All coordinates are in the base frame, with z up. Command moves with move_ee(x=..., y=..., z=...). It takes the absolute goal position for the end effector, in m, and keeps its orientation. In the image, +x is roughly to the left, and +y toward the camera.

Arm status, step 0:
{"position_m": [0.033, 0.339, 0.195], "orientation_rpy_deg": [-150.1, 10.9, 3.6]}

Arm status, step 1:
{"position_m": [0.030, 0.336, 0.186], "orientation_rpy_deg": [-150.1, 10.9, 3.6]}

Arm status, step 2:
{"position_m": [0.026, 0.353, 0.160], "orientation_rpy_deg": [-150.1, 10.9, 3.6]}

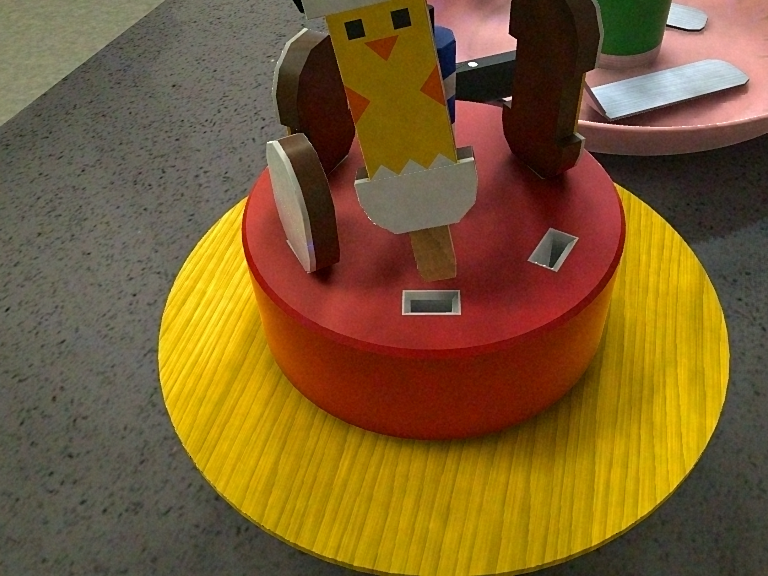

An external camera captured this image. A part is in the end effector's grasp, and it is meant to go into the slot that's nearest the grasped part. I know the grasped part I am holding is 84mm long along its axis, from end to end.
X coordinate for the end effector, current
0.026 m
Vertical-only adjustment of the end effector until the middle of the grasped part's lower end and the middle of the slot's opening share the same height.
move_ee(x=0.026, y=0.353, z=0.153)
